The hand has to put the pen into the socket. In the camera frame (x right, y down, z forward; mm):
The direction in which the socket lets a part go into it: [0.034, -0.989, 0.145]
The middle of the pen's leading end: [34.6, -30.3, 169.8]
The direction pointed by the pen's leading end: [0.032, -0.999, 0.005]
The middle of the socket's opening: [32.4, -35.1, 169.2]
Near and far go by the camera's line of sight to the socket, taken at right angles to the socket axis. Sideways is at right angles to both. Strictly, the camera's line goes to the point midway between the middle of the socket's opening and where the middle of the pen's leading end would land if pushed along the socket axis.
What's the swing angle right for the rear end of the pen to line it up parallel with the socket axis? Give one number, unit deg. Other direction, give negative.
1

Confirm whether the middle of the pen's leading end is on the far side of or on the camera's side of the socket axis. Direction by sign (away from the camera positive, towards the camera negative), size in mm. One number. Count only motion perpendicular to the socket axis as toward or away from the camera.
2

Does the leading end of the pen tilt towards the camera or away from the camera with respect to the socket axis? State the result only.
Towards
